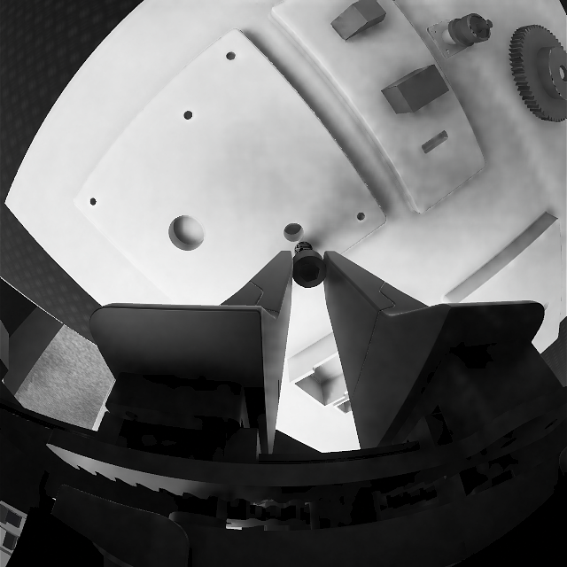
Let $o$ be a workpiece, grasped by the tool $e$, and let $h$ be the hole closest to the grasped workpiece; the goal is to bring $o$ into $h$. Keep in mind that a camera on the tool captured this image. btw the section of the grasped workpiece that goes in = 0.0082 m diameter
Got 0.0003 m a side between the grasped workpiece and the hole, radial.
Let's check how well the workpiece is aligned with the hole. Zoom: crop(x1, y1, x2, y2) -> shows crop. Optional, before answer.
crop(250, 220, 350, 320)
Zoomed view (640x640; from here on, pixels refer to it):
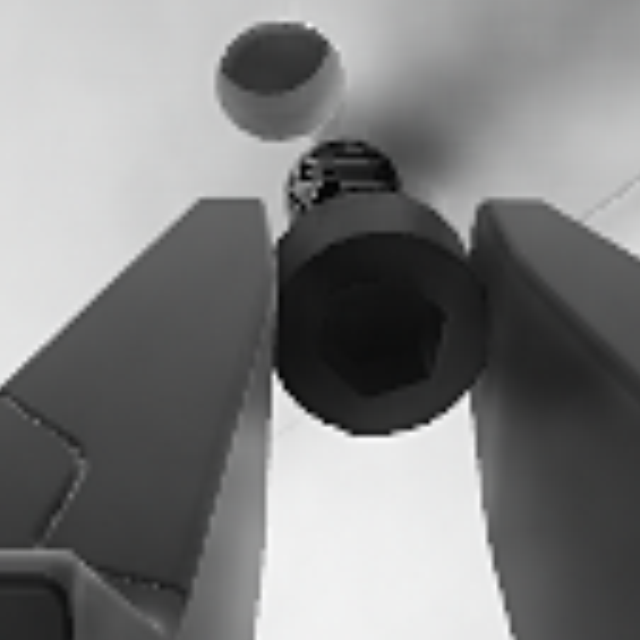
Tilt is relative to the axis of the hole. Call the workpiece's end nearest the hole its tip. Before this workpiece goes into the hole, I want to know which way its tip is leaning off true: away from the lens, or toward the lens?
Away from the lens
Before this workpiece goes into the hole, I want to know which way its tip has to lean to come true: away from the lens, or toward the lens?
Toward the lens
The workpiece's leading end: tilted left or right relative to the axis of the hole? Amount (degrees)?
right, 0.6°
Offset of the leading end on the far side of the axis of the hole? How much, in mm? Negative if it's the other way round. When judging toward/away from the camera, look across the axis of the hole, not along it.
8.7
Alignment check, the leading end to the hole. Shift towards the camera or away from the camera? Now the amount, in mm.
towards, 8.7 mm
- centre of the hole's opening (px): (281, 81)
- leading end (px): (341, 192)
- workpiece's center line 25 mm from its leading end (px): (376, 318)
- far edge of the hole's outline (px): (297, 137)
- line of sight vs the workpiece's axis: 17.8°
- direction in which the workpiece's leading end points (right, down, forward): [-0.02, -0.41, 0.91]
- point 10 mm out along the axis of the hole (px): (295, 133)
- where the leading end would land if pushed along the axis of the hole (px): (338, 182)
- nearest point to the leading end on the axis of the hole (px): (283, 90)
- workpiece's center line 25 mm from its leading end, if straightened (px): (392, 360)
